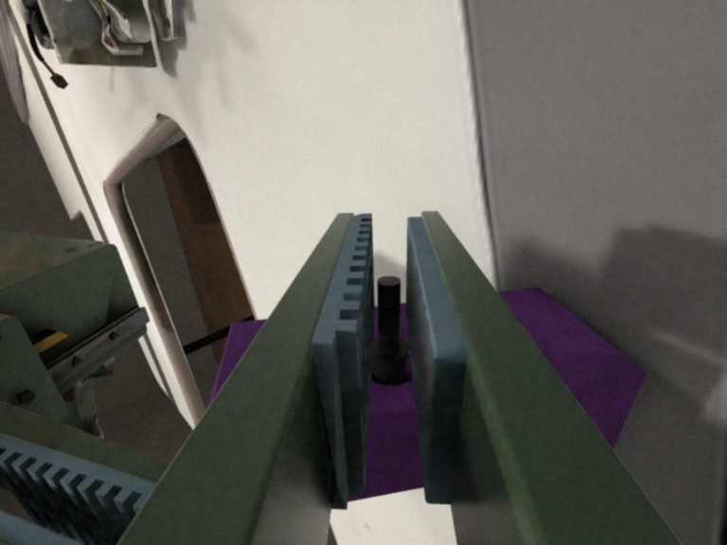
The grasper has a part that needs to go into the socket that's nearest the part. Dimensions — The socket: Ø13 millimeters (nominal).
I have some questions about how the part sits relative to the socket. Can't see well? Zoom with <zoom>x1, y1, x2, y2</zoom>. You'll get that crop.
<zoom>270, 230, 480, 440</zoom>
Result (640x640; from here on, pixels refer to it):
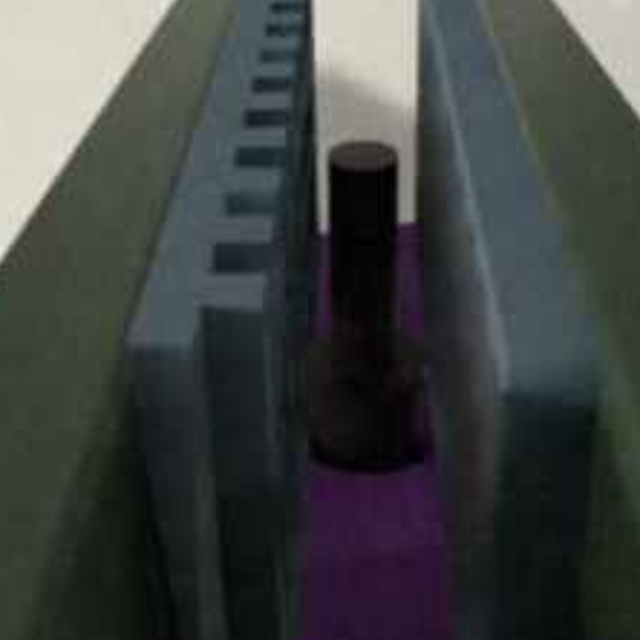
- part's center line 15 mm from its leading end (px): [363, 255]

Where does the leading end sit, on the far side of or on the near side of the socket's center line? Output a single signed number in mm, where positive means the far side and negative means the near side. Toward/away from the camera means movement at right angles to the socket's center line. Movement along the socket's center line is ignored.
-1.6

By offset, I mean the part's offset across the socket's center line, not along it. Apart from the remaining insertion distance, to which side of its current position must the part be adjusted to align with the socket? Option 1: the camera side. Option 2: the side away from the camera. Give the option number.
2
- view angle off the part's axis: 52 degrees
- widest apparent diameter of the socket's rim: 165 px
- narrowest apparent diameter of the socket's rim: 111 px
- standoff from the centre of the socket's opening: 0.5 mm
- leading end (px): [364, 423]
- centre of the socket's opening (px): [365, 414]

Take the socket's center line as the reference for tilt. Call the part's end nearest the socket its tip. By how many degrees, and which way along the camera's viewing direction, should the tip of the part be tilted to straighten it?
4° away from the camera
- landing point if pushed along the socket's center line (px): [364, 428]

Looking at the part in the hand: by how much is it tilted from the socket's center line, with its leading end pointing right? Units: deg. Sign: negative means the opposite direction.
0
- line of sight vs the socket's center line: 48 degrees
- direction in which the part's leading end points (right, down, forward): [0.03, 0.92, 0.39]
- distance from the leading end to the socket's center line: 1.6 mm
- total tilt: 4 degrees
